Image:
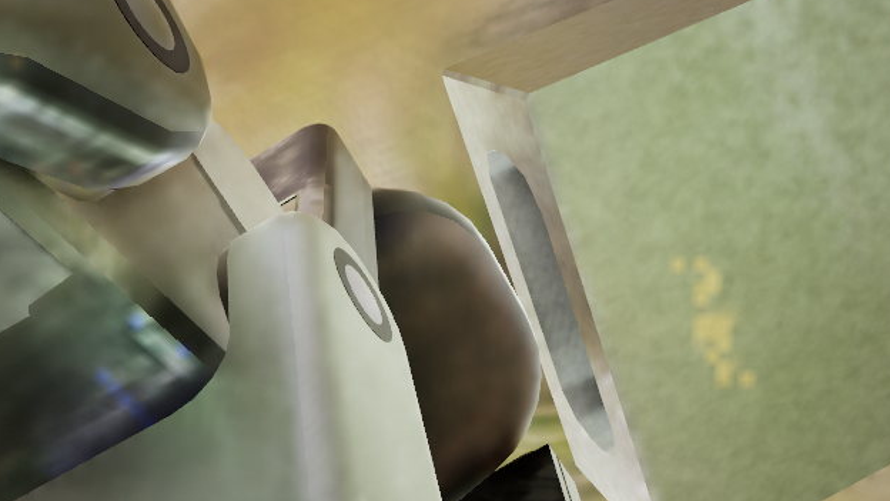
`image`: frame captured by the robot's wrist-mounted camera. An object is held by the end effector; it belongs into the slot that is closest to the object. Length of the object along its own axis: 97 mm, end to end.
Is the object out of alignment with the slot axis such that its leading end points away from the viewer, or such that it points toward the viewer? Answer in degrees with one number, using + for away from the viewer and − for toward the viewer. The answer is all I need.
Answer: +4
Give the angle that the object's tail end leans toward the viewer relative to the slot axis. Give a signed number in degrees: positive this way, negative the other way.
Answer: +4
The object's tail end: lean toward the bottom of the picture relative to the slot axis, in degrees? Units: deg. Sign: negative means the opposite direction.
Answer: +13
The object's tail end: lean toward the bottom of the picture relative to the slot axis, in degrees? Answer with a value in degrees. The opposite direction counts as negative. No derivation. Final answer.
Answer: +13
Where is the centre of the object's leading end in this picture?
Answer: (499, 272)
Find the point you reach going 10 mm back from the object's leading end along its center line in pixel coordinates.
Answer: (430, 325)
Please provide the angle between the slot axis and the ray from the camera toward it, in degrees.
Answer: 76 degrees
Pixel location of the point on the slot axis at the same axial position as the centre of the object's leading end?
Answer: (523, 321)
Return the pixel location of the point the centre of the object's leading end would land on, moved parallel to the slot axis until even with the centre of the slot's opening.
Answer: (528, 259)
